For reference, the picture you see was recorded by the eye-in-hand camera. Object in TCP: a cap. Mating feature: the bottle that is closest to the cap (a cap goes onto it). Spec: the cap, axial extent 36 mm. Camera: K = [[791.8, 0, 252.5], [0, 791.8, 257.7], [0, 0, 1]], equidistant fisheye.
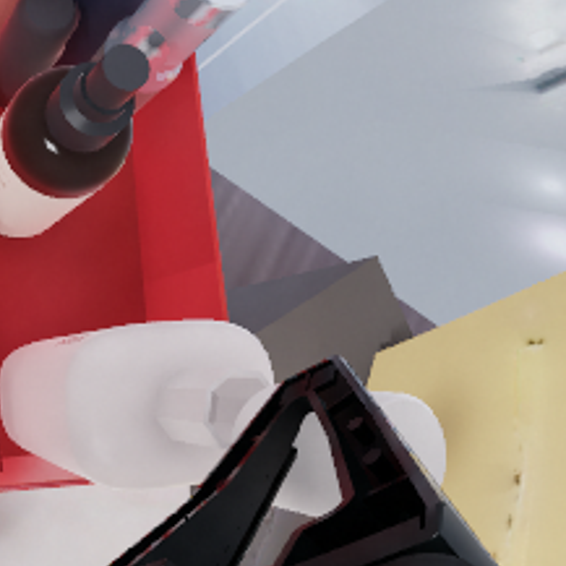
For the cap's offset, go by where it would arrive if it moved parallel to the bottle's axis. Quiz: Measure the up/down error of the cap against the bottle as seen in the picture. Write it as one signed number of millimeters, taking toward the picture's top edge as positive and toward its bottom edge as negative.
-6.8 mm
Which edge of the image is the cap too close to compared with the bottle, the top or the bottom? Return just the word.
bottom
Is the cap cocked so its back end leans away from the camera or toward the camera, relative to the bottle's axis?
Away
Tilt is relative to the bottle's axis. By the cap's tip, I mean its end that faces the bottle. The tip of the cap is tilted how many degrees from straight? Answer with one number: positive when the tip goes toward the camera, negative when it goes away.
+6°
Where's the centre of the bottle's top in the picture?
[242, 409]
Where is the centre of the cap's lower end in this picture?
[282, 444]
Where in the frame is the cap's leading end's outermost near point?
[230, 439]
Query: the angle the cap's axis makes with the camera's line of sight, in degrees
36
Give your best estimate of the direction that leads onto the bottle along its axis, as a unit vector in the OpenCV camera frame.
[-0.46, 0.13, 0.88]
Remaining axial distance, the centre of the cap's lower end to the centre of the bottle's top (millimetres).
21.8 mm
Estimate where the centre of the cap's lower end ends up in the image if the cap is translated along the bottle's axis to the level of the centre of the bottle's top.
[237, 437]
